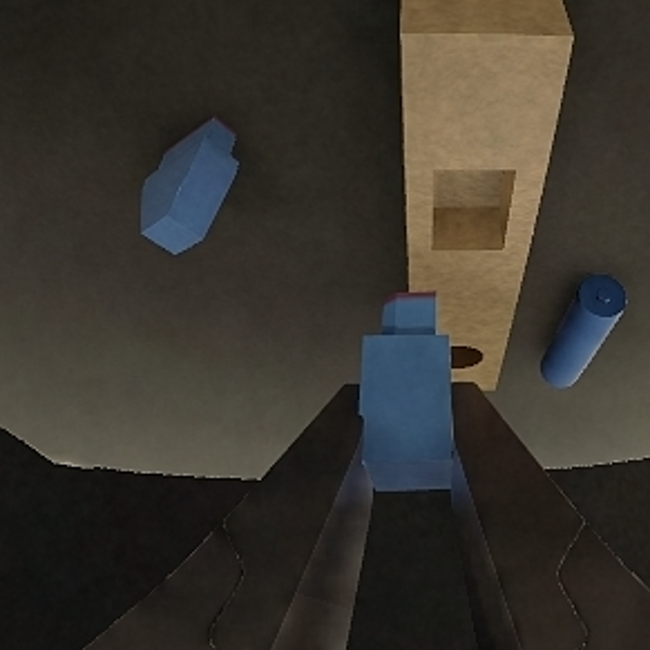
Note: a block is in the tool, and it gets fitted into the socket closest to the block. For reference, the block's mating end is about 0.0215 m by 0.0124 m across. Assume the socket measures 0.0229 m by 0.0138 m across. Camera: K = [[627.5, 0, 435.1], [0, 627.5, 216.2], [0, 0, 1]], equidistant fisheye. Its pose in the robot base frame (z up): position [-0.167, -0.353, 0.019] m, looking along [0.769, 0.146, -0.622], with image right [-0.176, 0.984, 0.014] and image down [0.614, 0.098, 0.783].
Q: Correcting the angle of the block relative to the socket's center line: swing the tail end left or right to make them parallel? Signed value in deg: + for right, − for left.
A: 1
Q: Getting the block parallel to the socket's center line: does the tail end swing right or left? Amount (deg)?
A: 1° right
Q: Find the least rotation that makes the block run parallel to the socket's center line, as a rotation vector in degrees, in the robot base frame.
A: [0, -3, 0]
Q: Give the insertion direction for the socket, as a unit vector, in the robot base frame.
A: [0.00, 0.00, -1.00]
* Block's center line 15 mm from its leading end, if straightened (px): (412, 401)
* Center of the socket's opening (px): (471, 213)
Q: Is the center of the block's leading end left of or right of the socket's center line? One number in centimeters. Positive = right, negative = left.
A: -1.0
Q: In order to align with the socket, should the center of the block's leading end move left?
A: No
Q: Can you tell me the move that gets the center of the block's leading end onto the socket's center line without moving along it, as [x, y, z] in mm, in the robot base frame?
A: [-4.6, 9.7, 0.0]
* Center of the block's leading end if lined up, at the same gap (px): (476, 306)
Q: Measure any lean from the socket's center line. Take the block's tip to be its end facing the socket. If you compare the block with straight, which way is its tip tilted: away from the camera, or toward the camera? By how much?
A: Toward the camera, 3 degrees
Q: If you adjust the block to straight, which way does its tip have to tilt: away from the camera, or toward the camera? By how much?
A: Away from the camera, 3 degrees
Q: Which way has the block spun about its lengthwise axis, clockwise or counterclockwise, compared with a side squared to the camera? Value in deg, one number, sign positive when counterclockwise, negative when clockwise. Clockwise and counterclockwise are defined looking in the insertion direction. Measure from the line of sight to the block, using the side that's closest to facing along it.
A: 4
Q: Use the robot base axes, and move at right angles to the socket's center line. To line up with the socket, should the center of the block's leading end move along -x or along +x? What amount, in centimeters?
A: 0.5 cm -x
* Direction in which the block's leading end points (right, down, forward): [-0.01, -0.81, 0.58]
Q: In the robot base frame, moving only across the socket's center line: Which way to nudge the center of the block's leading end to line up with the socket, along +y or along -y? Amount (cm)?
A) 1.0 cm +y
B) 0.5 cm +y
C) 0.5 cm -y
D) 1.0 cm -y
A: A
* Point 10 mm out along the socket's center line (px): (473, 259)
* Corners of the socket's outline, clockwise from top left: (433, 169), (516, 170), (503, 250), (431, 250)
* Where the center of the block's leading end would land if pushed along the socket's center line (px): (413, 224)
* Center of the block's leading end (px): (412, 316)
